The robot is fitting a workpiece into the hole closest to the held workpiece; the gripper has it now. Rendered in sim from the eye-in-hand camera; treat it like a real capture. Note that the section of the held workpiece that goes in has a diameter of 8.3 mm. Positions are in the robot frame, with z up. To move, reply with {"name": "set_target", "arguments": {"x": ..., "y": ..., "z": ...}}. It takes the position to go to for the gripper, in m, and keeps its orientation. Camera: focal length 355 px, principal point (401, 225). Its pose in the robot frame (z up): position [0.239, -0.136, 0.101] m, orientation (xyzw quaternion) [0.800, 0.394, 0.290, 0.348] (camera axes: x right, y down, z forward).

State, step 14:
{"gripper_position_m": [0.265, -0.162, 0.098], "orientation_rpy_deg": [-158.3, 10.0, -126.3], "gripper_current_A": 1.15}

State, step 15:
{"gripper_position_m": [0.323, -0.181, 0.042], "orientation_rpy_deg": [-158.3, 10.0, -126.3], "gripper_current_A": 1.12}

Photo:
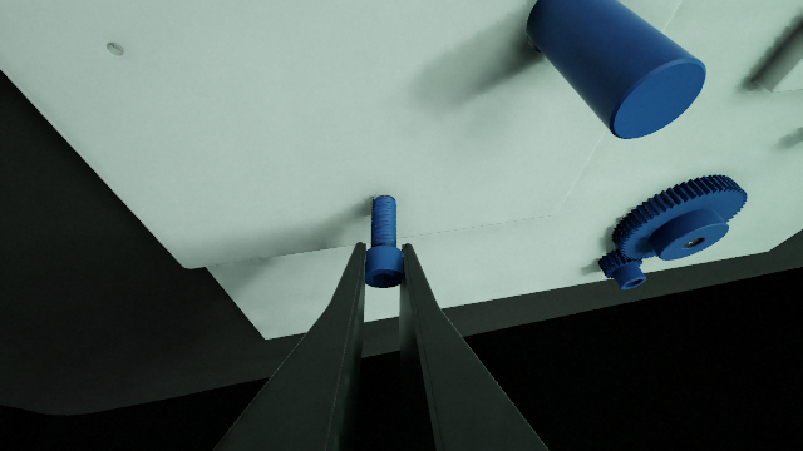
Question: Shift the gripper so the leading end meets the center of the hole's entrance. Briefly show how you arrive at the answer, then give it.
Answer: Now at [0.323, -0.181, 0.042]
Move by [0.003, -0.002, -0.003]
x: 0.323 + 0.003 = 0.326
y: -0.181 - 0.002 = -0.183
z: 0.042 - 0.003 = 0.039
So: {"name": "set_target", "arguments": {"x": 0.326, "y": -0.183, "z": 0.039}}
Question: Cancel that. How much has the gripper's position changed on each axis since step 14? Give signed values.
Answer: [0.058, -0.019, -0.056]
